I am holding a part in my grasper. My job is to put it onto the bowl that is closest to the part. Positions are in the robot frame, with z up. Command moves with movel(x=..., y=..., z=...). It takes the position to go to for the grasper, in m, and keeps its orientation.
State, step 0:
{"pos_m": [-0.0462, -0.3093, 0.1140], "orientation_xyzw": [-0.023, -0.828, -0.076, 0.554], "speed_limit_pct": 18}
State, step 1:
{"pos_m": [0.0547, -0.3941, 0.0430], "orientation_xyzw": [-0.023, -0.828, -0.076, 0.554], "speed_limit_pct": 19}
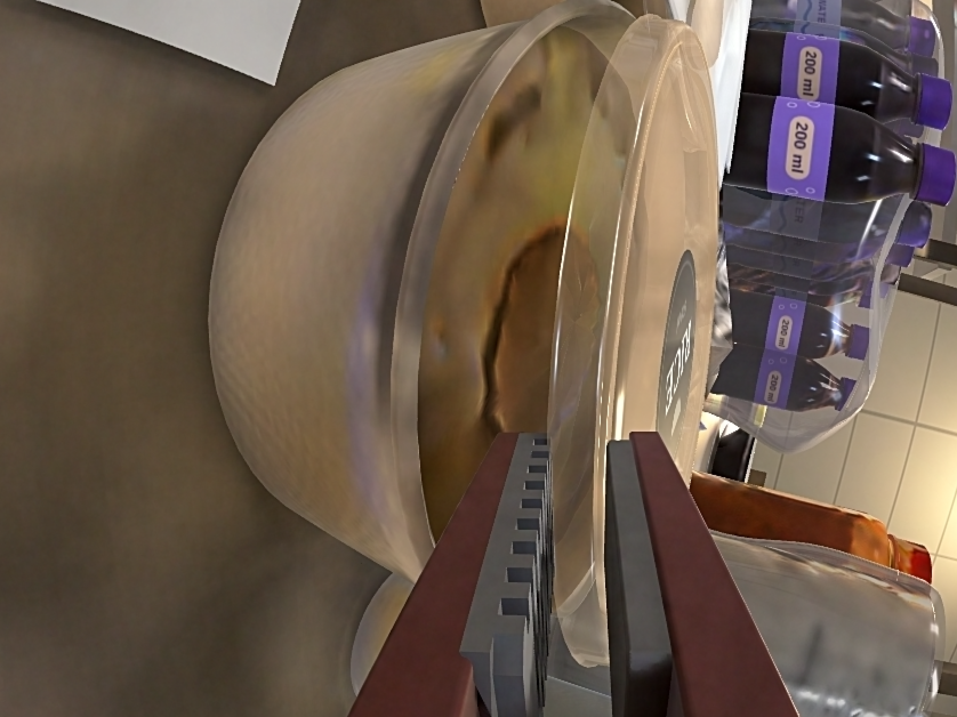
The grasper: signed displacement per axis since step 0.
[0.1009, -0.0848, -0.0710]
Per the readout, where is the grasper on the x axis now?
0.0547
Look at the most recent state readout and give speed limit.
19%
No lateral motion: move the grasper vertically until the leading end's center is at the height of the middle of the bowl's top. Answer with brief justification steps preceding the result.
Now at [0.0547, -0.3941, 0.0430]
Move by [0.0000, 0.0000, -0.0105]
x: 0.0547 + 0.0000 = 0.0547
y: -0.3941 + 0.0000 = -0.3941
z: 0.0430 - 0.0105 = 0.0325
Final answer: movel(x=0.0547, y=-0.3941, z=0.0325)
